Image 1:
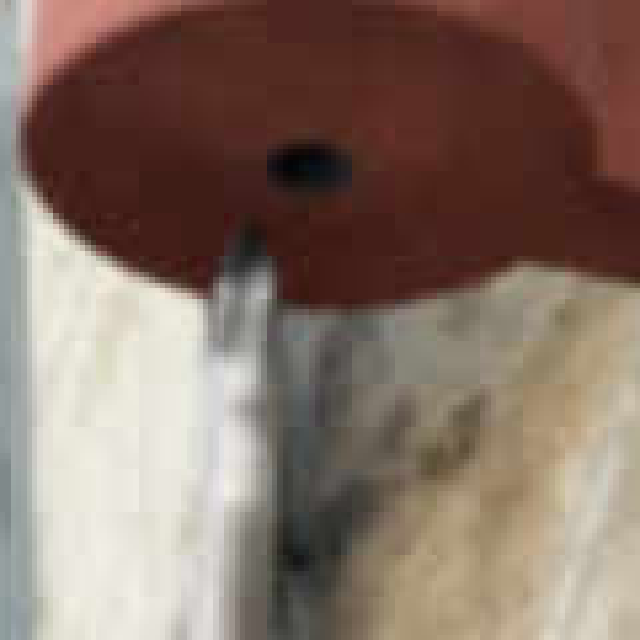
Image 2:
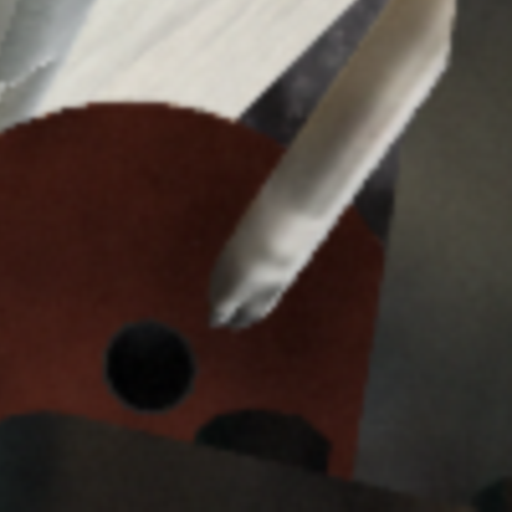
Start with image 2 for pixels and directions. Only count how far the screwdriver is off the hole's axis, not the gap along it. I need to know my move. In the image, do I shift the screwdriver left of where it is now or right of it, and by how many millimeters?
Left of it, 3.9 mm
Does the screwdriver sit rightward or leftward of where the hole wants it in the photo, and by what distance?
Rightward, 3.9 mm
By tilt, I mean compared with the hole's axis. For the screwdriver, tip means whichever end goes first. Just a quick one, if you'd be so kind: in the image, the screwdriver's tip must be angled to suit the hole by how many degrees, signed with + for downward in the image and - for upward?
-4°
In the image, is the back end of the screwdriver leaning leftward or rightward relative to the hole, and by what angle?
Rightward, 2°
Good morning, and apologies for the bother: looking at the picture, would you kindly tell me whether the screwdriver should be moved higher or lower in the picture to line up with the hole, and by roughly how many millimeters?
Lower, by 2.9 mm
